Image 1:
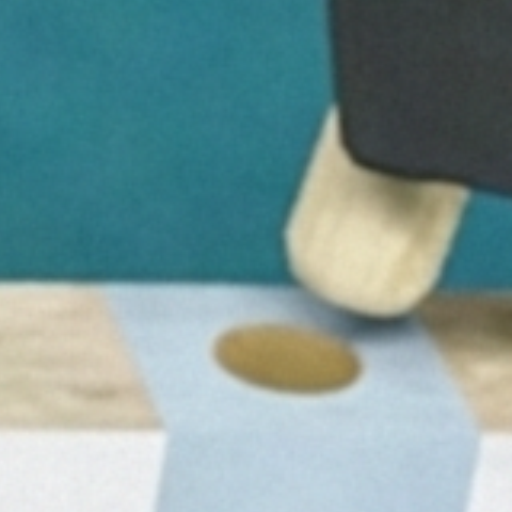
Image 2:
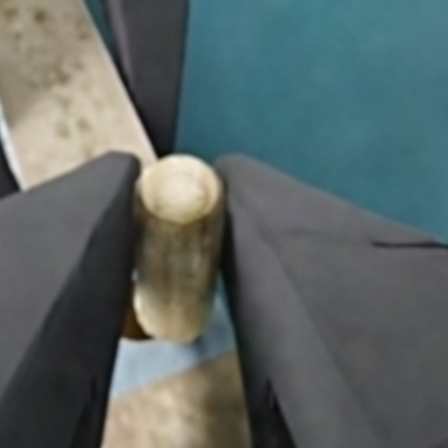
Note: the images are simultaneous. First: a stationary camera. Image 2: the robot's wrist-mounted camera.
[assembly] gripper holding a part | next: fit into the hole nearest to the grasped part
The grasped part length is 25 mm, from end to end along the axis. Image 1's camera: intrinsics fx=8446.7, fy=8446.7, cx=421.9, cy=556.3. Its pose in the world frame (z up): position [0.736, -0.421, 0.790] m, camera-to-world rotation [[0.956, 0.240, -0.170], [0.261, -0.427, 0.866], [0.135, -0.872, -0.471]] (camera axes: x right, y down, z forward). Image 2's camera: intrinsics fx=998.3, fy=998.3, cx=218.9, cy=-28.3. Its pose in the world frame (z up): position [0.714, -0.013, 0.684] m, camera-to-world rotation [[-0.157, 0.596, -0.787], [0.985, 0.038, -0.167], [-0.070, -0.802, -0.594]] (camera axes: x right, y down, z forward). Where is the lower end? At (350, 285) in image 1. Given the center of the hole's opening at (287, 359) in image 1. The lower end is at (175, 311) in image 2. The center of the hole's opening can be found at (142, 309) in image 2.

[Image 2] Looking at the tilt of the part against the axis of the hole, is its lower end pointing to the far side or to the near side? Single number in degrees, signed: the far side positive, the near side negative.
12
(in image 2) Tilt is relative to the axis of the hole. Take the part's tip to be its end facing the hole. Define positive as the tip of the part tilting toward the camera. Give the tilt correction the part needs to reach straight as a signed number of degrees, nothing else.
12
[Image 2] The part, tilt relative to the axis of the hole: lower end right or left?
Left
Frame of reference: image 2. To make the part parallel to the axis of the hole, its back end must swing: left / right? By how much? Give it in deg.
4 degrees left
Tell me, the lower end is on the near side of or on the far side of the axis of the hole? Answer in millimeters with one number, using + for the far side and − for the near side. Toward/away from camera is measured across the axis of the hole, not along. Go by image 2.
-3.2
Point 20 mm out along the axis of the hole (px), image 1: (337, 12)
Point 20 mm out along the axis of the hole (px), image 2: (118, 184)
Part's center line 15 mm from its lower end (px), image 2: (178, 243)
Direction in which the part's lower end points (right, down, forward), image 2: [-0.05, 0.68, 0.74]
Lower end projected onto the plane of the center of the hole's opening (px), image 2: (178, 328)
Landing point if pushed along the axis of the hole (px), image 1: (343, 334)
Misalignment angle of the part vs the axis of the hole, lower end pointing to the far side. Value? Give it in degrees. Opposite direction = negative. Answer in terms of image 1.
-6
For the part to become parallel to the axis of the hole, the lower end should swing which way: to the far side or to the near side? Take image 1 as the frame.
Far side
